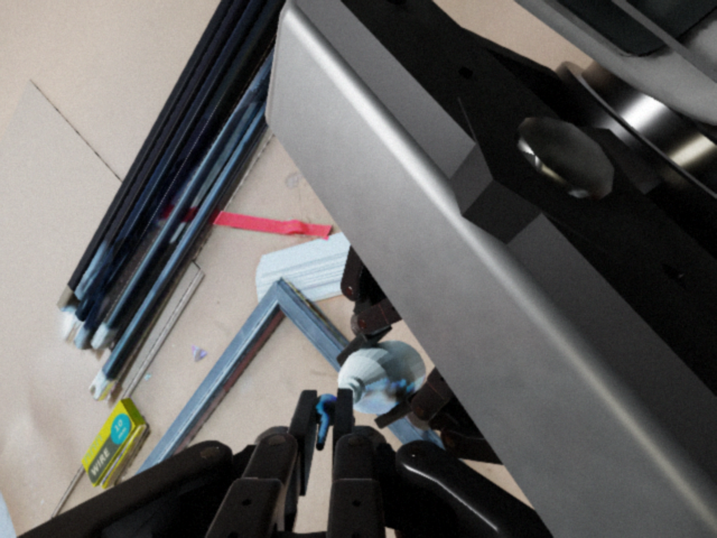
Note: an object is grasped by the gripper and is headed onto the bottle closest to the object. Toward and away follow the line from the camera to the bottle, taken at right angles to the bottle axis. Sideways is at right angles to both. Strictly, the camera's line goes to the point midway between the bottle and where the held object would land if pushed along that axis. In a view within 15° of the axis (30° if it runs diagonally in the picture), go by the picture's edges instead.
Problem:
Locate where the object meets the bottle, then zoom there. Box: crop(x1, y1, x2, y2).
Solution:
crop(260, 360, 380, 480)
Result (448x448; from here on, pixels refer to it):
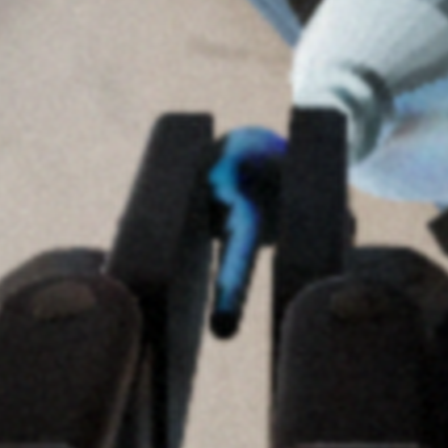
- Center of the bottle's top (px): (321, 125)
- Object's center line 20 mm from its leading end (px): (232, 262)
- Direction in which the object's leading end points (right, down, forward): [0.01, -0.03, 1.00]
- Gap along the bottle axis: 17.8 mm
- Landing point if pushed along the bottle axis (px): (318, 144)
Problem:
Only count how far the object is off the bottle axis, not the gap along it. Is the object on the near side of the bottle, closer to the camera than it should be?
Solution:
No
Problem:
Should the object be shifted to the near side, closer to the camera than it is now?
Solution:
Yes
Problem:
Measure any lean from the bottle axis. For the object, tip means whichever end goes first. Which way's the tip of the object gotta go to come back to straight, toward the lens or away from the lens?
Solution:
Toward
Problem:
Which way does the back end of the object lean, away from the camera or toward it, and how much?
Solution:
Toward the camera, 18 degrees.
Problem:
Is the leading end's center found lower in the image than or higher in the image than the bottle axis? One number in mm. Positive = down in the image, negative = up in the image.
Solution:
+1.9
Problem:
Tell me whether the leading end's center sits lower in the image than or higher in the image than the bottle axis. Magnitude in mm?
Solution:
Lower, 1.9 mm
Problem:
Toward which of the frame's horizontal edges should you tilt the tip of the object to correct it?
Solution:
Toward the bottom edge
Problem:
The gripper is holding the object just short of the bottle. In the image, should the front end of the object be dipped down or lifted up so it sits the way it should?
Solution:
down
